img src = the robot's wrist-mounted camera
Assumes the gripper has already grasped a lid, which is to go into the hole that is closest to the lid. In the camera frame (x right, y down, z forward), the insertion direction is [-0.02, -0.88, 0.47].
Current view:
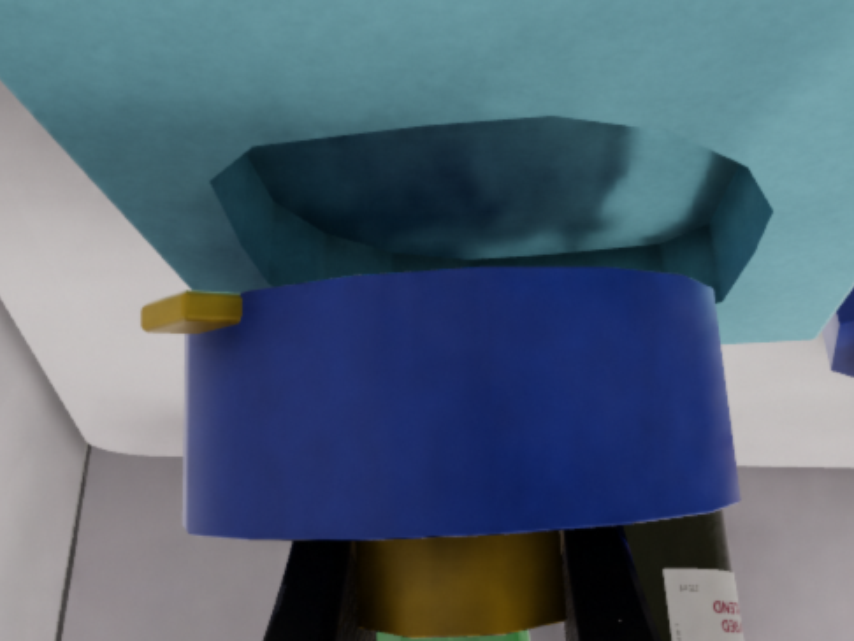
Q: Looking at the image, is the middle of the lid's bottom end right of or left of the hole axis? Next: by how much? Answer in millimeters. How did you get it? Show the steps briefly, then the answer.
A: Leading end at (446, 310), hole at (502, 249)
Gap along the axis ≈ 8.4 mm
Pushed straight in, it lands at (445, 255)
Its miss has a component of 58.1 px left
Scale that way ≈ 7.02 px/mm
Offset = 58.1 / 7.02 = 8.3 mm
Answer: left, 8.3 mm
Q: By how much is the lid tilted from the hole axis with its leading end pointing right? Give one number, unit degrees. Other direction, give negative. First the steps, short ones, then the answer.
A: Leading end at (446, 310)
30 mm back along its center line: (459, 539)
If it were straight, that would be at (453, 538)
The difference has a component of 4.5 px right
At about 7.8 px/mm, that's 4.5 / 7.8 = 0.6 mm
Its tail end leans asin(0.6 / 30) = 1° that way, so its leading end points left
Answer: -1
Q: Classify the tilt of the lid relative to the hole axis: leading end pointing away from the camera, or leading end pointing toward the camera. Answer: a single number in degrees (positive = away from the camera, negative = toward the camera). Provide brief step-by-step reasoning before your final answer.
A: If it were straight, the lid would be seen about 70° from end-on
It's seen about 83° from end-on
Its tail end leans 83 - 70 = 13° away from the camera, so its leading end points toward the camera
Answer: -13
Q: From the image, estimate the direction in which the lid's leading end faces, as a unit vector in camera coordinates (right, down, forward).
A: [-0.05, -0.96, 0.26]
